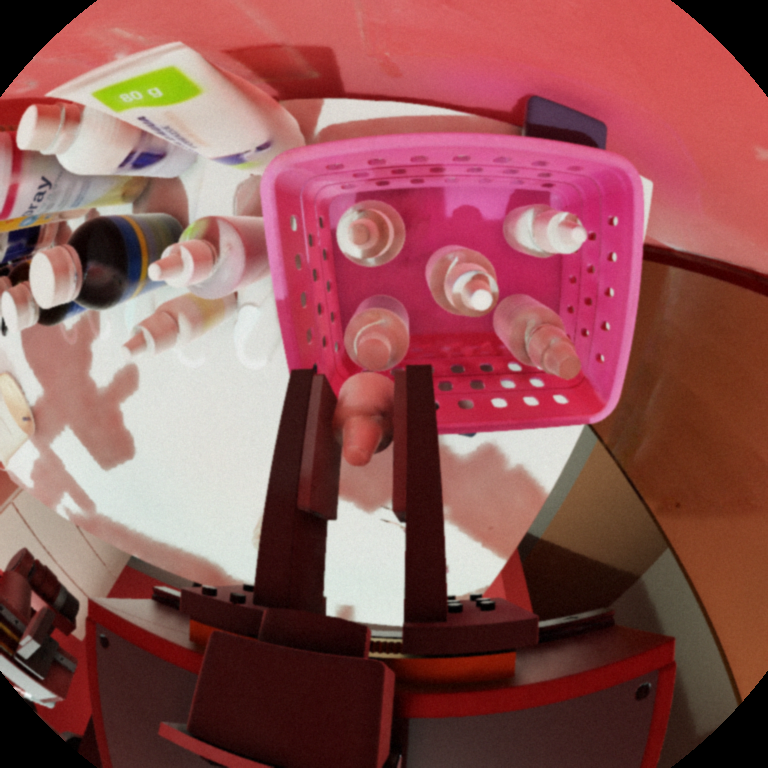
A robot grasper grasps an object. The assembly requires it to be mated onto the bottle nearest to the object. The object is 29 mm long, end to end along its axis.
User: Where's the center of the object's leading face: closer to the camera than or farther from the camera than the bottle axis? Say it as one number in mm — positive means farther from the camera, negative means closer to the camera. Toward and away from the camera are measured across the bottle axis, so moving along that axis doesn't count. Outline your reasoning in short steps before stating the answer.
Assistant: Leading end at (369, 399), bottle at (373, 354)
Gap along the axis ≈ 33.8 mm
Pushed straight on, it lands at (378, 359)
Its miss has a component of 3.6 px farther from the camera
Scale that way ≈ 2.24 px/mm
Offset = 3.6 / 2.24 = 1.6 mm
Final answer: 1.6
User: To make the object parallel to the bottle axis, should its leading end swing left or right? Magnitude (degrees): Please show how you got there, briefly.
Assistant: Leading end at (369, 399)
20 mm back along its center line: (361, 436)
If it were straight, that would be at (362, 435)
The difference has a component of 0.7 px left
At about 3.71 px/mm, that's 0.7 / 3.71 = 0.2 mm
Its tail end leans asin(0.2 / 20) = 1° that way, so its leading end points right
Final answer: 1° left
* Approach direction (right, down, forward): [0.06, -0.45, 0.89]
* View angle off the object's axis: 31°
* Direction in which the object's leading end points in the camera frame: [0.08, -0.46, 0.88]
